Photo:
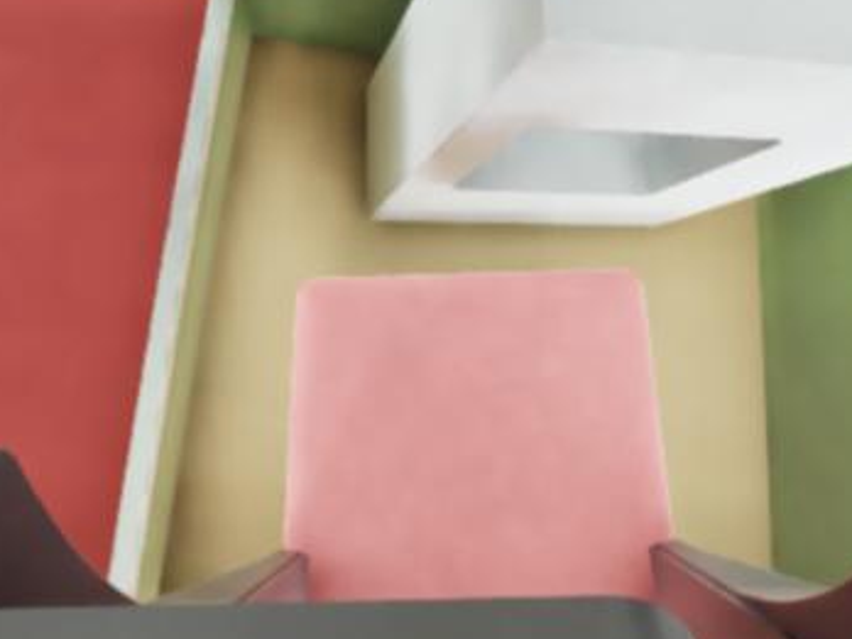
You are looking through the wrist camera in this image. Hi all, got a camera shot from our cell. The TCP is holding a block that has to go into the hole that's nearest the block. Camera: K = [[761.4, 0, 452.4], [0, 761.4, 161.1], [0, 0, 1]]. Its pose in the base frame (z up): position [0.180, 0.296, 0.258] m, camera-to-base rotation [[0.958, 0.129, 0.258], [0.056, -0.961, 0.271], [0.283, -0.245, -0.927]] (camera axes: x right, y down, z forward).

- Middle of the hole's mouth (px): (600,167)
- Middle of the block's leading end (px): (468,303)
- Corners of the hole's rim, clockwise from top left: (447,189), (529,125), (789,140), (648,196)
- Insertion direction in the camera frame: [-0.03, -0.97, 0.25]
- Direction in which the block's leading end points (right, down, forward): [-0.03, -0.93, 0.37]
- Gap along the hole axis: 0.0345 m
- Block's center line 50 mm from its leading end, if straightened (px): (477,560)
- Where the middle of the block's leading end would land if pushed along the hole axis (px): (462,148)
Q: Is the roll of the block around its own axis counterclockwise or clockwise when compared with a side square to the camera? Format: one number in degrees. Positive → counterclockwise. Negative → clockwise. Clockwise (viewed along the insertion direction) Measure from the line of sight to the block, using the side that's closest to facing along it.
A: -1
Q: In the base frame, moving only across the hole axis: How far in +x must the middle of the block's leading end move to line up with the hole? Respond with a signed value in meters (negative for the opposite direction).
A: 0.0401
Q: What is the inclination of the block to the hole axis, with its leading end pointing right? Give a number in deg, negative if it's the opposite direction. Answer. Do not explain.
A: -1
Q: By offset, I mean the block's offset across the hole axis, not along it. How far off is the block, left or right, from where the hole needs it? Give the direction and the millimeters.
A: 32.3 mm left
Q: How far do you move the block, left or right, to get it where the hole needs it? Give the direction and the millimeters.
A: 32.3 mm right
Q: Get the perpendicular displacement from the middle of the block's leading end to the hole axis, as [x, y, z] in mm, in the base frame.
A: [40.1, 3.6, -11.7]
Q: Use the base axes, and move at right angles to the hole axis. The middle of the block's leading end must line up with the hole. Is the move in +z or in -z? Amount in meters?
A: -z, 0.0117 m
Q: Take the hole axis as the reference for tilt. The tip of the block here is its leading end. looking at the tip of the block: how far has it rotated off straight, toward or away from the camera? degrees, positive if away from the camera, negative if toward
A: +8°
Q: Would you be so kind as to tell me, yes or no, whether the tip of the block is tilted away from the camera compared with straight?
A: Yes
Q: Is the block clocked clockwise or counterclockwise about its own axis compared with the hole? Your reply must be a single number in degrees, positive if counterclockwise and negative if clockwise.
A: 17
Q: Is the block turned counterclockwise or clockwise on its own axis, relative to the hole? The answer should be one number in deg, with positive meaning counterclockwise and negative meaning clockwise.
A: 17
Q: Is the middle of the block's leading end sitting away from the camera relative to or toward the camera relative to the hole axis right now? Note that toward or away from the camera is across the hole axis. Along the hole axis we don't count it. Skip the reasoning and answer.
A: Toward
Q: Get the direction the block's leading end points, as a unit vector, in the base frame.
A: [-0.05, 0.99, -0.13]
